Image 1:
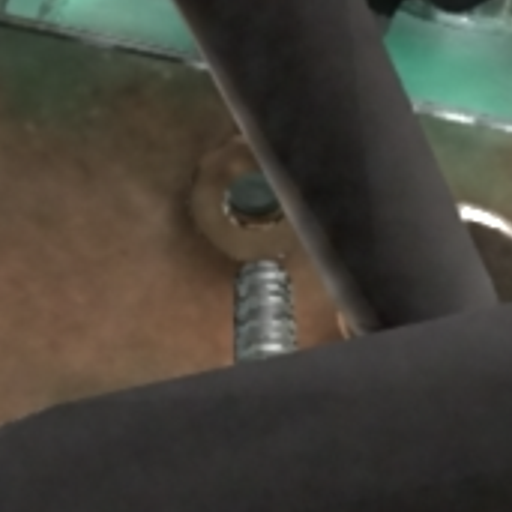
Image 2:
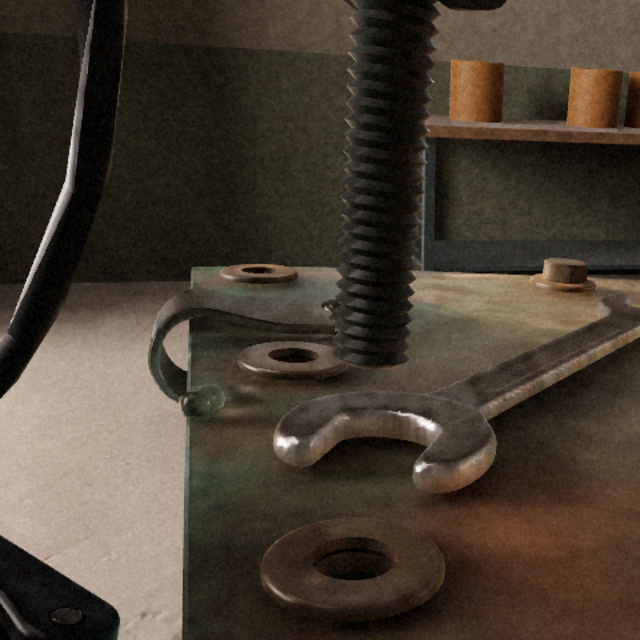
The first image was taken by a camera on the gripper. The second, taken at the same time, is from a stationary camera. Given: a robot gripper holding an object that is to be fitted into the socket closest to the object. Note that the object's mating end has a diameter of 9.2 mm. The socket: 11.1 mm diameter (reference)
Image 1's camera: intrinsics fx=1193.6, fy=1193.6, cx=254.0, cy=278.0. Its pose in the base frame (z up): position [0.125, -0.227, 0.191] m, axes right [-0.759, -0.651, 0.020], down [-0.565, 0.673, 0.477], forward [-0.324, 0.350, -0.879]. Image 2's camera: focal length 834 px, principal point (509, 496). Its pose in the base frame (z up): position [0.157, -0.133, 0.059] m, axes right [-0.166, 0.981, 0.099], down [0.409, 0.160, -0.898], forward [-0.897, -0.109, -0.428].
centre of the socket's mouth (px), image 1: (256, 201)
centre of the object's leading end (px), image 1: (262, 283)
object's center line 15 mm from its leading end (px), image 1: (264, 338)
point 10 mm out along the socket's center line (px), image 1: (257, 226)
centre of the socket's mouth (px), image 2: (354, 558)
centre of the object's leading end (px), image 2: (370, 360)
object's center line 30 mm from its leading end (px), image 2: (390, 84)
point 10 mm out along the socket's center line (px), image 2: (355, 490)
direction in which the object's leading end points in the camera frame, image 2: [-0.14, 0.90, 0.40]
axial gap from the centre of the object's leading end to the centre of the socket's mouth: 27 mm
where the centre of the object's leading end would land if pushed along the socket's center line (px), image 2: (364, 555)
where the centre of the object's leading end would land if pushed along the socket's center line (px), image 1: (258, 210)
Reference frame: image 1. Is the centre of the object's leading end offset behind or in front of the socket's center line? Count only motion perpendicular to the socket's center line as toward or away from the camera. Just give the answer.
behind
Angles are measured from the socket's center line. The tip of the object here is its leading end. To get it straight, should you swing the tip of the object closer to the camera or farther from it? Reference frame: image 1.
farther
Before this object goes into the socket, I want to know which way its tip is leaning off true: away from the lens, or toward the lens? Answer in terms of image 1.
Toward the lens
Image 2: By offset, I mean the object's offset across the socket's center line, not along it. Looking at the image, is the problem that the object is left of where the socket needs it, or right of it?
It's right of it.
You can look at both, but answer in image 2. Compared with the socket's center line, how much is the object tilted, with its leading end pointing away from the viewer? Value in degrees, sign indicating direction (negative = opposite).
-1
